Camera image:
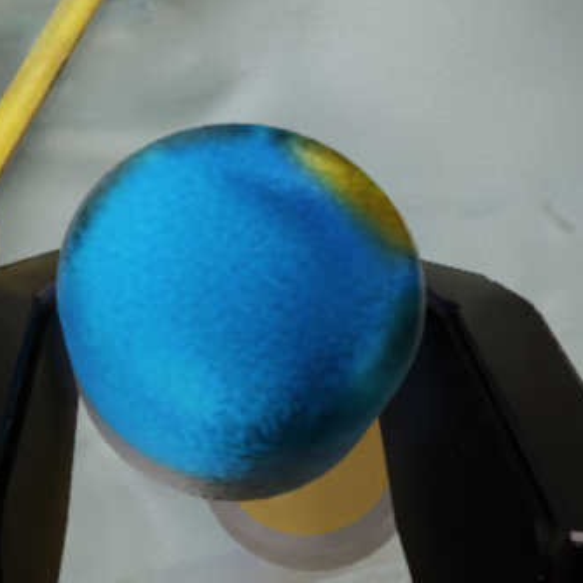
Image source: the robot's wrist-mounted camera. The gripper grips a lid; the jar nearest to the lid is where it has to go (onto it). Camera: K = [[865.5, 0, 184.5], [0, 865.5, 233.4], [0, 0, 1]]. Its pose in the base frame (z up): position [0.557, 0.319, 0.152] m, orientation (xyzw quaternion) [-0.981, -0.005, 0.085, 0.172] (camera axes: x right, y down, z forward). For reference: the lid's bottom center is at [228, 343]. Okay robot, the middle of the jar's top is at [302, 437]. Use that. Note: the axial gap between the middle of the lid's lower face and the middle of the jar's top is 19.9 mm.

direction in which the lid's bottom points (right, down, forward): [-0.02, 0.48, 0.88]
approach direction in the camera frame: [0.16, 0.34, 0.93]
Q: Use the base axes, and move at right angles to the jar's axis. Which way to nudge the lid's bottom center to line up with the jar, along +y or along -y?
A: -y
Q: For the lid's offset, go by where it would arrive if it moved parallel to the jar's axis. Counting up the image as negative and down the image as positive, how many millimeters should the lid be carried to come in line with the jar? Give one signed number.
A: +8 mm
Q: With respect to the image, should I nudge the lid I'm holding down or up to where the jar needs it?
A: down
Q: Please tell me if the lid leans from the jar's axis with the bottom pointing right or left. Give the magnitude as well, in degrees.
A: 10.7 deg left
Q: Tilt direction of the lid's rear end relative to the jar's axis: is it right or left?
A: right
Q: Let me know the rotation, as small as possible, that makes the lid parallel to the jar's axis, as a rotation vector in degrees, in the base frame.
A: [9, -10, 0]
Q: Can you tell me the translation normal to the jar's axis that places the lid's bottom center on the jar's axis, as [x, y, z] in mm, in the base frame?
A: [7.0, -7.3, 0.0]
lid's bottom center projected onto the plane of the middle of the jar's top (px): [247, 378]
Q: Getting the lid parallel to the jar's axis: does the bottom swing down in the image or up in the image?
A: up
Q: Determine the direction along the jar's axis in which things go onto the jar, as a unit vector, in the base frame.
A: [0.00, 0.00, -1.00]
